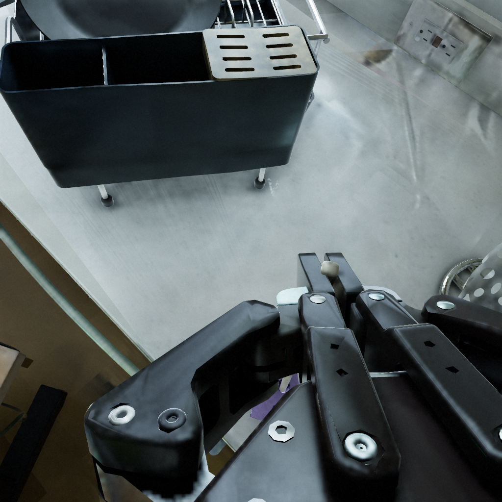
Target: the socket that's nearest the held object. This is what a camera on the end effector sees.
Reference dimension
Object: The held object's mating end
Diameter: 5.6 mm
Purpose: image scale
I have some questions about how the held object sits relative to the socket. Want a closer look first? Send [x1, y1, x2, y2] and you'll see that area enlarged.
[230, 340, 330, 440]
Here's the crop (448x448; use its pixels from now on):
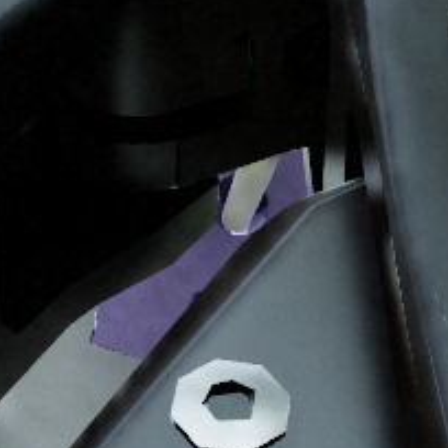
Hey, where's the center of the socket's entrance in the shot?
(239, 204)
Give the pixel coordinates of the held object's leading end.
(235, 219)
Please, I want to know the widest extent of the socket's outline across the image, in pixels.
61
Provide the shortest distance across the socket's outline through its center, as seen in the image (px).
57
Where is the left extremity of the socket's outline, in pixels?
(210, 204)
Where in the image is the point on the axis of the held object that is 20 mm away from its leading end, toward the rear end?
(244, 197)
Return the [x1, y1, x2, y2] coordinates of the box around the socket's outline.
[211, 174, 268, 234]
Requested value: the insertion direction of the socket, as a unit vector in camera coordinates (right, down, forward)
[0.13, 0.19, 0.97]
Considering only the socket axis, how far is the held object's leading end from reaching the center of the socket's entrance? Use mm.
Unclear from nearly end-on: about 0 to 21 mm. A look from the side would help.
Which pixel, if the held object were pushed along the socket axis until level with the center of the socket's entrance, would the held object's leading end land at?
(236, 215)
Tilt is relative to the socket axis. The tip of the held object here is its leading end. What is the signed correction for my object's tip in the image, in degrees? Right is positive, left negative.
7°
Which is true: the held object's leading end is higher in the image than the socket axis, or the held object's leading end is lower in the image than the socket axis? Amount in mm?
1.9 mm lower
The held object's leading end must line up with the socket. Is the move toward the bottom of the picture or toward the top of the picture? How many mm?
1.9 mm up
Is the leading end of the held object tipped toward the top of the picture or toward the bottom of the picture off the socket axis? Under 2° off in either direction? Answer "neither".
down
